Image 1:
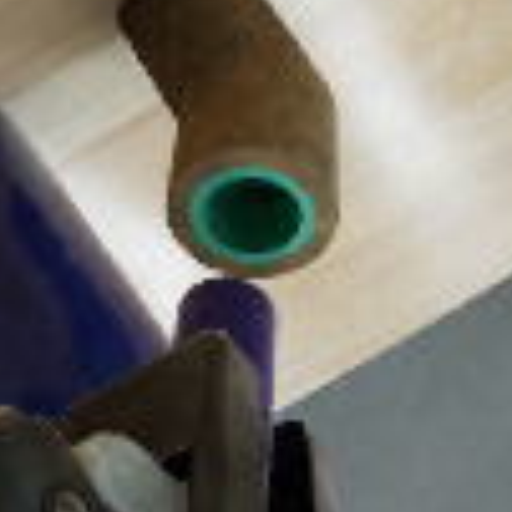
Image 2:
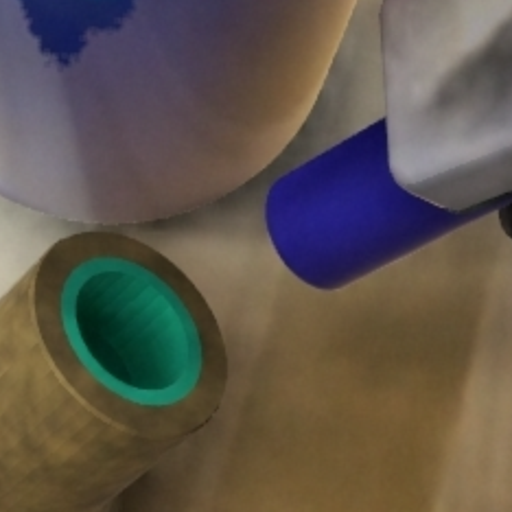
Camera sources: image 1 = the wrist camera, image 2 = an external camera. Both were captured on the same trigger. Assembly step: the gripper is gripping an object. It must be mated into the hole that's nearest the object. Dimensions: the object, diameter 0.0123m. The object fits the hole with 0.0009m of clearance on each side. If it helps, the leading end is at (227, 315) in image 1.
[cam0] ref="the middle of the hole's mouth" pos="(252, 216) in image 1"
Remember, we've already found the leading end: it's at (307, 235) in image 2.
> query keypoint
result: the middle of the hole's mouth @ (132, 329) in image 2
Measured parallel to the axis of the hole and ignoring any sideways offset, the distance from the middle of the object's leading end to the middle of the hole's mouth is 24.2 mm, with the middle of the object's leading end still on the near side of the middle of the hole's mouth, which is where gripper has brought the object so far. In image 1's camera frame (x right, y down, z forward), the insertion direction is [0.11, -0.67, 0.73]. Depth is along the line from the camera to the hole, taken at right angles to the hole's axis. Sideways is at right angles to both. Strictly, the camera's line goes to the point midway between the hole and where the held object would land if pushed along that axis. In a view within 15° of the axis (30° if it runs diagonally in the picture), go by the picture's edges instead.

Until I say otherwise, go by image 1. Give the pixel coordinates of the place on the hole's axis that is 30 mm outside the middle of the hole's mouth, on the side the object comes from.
(239, 377)

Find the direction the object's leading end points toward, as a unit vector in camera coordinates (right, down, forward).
[0.11, -0.54, 0.83]

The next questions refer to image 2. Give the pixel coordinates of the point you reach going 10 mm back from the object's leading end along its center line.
(382, 194)

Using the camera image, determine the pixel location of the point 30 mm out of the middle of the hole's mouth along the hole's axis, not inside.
(298, 180)

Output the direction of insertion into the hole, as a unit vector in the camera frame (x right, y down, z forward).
[-0.48, 0.59, 0.65]

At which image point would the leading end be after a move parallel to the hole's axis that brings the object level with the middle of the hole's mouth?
(174, 350)

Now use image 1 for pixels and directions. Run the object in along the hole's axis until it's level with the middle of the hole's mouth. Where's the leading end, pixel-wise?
(238, 189)

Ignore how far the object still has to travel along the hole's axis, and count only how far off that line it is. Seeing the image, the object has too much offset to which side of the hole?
The left

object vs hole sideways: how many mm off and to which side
2.2 mm, left

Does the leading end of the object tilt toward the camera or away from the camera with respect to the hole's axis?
Away

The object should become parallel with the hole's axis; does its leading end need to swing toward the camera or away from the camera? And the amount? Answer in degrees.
Toward, 9.7°

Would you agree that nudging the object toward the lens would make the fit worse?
Yes

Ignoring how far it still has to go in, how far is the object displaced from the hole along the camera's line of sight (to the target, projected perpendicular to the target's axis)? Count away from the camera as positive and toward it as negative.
-4.8 mm
